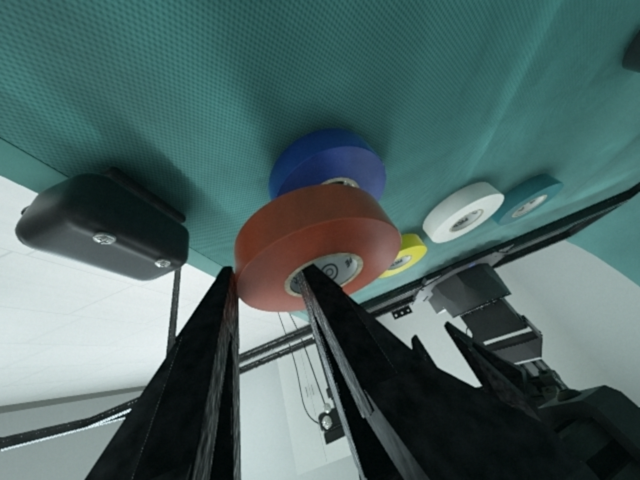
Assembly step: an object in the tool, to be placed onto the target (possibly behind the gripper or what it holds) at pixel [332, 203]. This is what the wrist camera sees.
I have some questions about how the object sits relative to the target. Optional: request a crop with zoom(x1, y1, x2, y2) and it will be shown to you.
zoom(160, 10, 500, 350)
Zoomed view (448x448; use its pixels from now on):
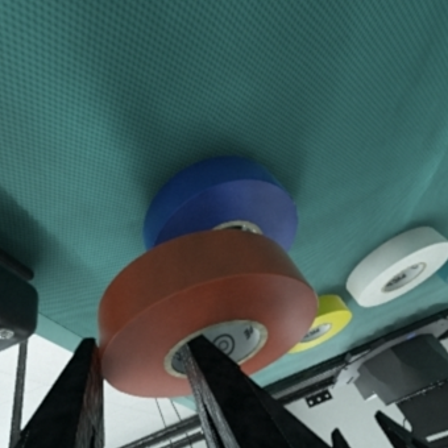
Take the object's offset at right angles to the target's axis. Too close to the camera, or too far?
Too close.
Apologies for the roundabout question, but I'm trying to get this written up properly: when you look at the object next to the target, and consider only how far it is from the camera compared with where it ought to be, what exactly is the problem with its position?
It's too close to the camera
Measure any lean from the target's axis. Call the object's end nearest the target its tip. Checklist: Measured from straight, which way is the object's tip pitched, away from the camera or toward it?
The tip is pitched 3° away from the camera.
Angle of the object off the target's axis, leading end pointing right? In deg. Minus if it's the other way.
1
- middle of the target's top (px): (227, 254)
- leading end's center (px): (202, 310)
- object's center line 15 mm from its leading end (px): (214, 343)
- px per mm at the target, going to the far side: 1.4
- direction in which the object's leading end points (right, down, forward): [-0.29, -0.76, 0.58]
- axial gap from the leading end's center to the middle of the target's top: 2.87 cm
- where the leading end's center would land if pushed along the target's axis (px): (183, 259)
